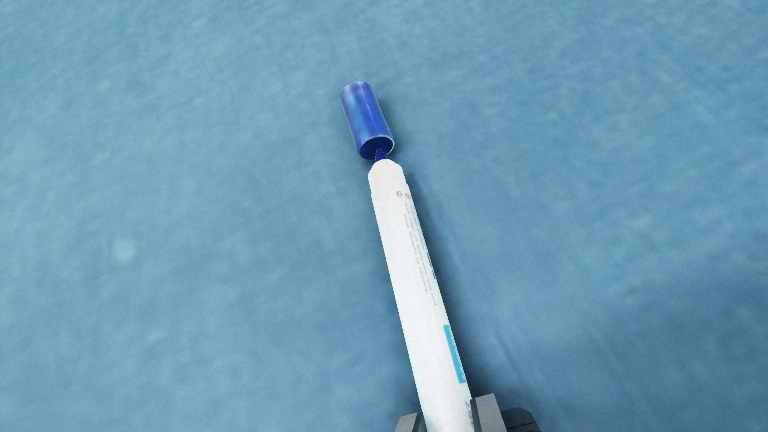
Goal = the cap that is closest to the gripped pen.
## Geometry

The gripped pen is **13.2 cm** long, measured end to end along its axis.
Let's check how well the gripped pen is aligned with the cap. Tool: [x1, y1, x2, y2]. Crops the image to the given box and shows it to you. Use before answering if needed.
[320, 110, 420, 210]
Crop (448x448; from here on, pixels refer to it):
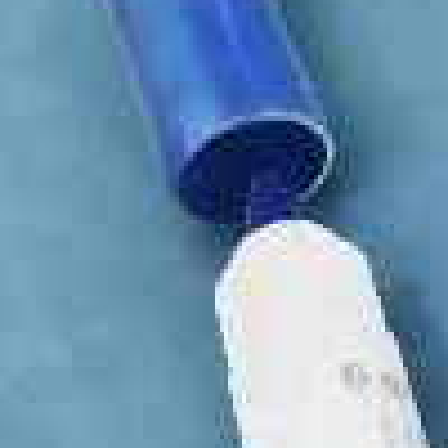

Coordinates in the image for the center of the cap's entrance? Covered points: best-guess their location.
[252, 173]

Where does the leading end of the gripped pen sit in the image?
[263, 178]

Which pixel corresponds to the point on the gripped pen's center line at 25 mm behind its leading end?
[326, 416]

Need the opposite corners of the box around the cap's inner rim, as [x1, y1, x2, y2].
[176, 120, 326, 223]

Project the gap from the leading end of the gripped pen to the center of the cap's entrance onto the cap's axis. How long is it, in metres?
0.0009 m

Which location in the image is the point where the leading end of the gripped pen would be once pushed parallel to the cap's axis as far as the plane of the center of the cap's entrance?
[260, 170]

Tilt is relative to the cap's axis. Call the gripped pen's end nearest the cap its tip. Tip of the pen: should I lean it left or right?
Left.

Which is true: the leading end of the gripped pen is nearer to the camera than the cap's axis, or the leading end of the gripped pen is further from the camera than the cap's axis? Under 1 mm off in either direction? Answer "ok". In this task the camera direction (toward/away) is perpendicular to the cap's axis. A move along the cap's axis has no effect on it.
ok

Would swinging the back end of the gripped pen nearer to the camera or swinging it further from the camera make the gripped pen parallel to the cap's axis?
Further
